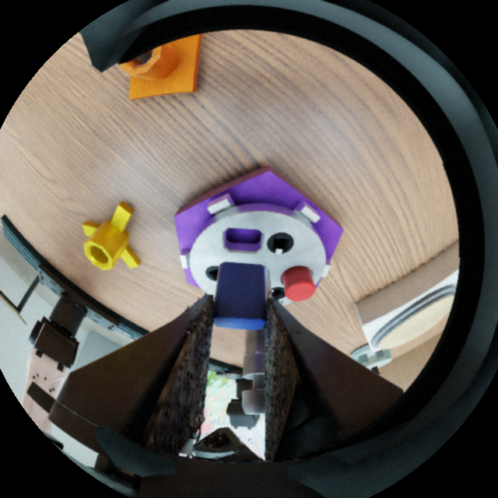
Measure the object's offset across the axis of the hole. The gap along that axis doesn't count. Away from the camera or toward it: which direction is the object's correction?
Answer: Away from the camera.
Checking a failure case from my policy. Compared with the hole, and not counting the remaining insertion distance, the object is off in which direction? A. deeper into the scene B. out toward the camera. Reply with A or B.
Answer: B
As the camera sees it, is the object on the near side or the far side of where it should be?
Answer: the near side
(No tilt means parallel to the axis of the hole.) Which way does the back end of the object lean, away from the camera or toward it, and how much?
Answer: Away from the camera, 10 degrees.
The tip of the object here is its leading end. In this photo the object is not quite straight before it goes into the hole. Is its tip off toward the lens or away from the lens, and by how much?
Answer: Toward the lens, 10°
